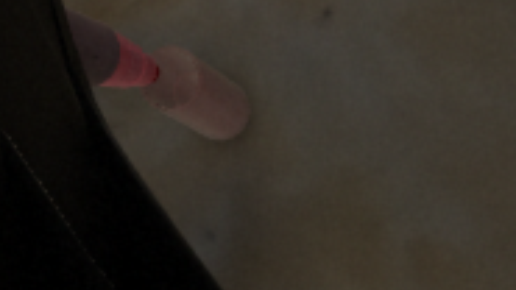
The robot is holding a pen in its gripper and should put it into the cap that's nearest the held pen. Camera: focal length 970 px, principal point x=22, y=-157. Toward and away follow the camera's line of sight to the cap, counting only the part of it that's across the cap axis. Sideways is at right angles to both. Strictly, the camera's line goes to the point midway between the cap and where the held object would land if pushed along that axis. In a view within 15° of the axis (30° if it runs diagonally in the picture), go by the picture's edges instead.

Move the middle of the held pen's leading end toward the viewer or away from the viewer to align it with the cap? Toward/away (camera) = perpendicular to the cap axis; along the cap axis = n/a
Toward
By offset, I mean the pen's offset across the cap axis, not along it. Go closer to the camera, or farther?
Closer.
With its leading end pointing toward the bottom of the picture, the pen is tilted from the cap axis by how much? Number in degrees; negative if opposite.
-5.6
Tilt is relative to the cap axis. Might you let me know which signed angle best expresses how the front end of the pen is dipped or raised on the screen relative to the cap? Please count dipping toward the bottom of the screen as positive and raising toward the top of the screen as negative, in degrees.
-5.6°
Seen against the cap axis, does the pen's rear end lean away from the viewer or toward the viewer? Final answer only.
Away
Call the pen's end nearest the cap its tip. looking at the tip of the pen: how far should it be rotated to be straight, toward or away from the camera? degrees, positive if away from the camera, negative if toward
+4.5°
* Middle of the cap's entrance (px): x=169, y=78
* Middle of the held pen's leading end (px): x=154, y=73
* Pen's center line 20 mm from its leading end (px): x=107, y=59
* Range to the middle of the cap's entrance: 19.3 cm
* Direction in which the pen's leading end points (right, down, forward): [0.51, 0.32, 0.80]
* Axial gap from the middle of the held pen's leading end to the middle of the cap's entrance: 3.7 mm
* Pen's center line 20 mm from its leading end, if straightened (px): x=119, y=53
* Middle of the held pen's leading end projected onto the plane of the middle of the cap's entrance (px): x=159, y=77
